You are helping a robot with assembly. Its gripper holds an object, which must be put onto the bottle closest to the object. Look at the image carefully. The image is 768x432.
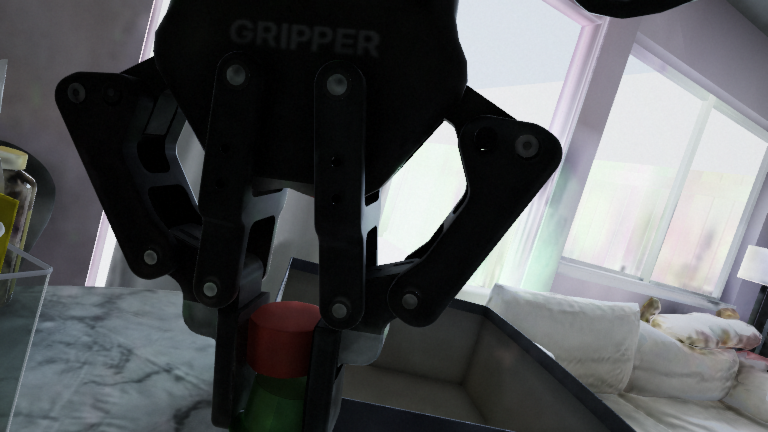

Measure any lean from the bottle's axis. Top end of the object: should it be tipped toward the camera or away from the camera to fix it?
away
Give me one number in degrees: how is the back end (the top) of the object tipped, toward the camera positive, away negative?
+4°
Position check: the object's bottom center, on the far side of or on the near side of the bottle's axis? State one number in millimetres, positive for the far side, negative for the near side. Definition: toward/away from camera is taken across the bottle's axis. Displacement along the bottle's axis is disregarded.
4.6
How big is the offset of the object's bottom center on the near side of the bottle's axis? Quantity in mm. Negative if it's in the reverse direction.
-4.6
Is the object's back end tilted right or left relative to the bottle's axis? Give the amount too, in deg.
10 degrees left
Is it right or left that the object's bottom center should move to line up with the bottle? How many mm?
2.8 mm right
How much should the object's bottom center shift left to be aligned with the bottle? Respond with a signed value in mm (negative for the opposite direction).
-2.8
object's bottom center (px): (286, 358)
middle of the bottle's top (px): (289, 380)
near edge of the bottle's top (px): (284, 398)
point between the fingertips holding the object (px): (278, 421)
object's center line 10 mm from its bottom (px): (289, 328)
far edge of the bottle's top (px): (293, 365)
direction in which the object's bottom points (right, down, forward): [-0.11, 0.98, 0.18]
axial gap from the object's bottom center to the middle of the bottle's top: 4.3 mm
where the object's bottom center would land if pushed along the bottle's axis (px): (282, 371)
